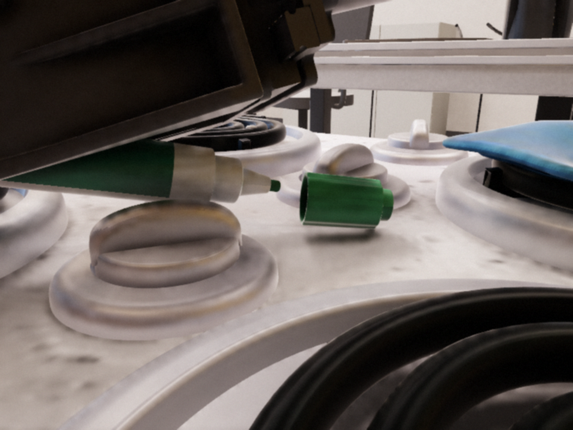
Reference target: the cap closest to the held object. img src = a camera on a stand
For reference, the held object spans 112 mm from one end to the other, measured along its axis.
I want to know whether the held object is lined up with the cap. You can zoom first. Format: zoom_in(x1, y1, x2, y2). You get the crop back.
zoom_in(180, 80, 340, 240)
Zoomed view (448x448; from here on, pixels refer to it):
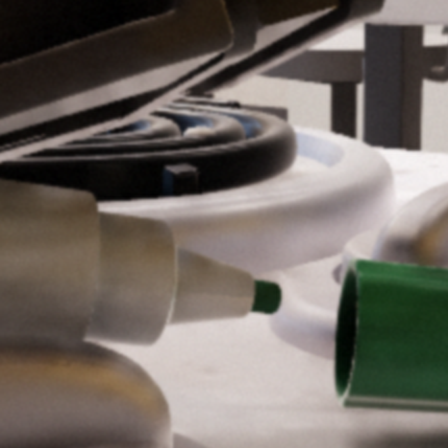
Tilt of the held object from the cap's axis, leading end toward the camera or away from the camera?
Away
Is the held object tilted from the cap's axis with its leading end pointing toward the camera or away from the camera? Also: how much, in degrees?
14° away
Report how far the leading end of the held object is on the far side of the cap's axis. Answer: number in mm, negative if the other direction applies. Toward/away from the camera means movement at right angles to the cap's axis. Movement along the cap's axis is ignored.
+0.5
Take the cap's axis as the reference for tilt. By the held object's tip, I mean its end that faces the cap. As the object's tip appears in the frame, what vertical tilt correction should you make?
Tip tilted up
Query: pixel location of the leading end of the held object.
(278, 298)
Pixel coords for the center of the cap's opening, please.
(345, 332)
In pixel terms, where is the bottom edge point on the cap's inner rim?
(340, 395)
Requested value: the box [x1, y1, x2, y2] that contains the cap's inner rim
[335, 269, 356, 395]
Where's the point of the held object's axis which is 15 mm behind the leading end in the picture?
(146, 282)
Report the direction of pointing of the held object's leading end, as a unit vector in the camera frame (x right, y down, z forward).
[0.93, 0.09, 0.36]
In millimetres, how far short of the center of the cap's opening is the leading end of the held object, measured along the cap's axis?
7.8 mm
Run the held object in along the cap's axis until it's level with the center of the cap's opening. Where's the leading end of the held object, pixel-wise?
(347, 304)
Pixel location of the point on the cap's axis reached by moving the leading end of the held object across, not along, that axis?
(276, 327)
